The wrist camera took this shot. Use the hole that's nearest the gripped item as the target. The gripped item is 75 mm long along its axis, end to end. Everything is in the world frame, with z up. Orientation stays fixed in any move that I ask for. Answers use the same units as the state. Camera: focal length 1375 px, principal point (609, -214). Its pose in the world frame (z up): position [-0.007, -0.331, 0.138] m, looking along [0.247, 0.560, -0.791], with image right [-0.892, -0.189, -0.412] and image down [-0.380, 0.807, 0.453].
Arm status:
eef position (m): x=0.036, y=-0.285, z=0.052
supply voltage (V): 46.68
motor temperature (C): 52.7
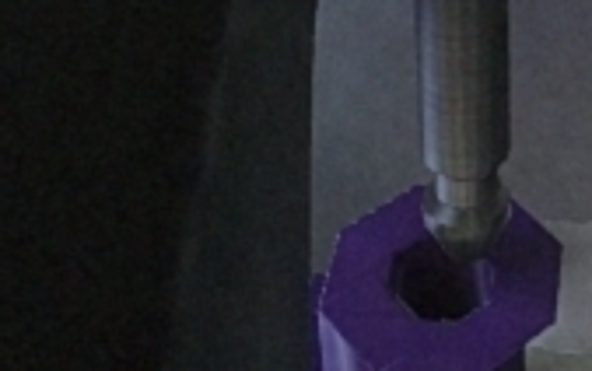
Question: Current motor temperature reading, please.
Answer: 52.7 C
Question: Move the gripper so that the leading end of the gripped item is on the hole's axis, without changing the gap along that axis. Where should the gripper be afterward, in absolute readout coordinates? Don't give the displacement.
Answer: x=0.038, y=-0.285, z=0.053
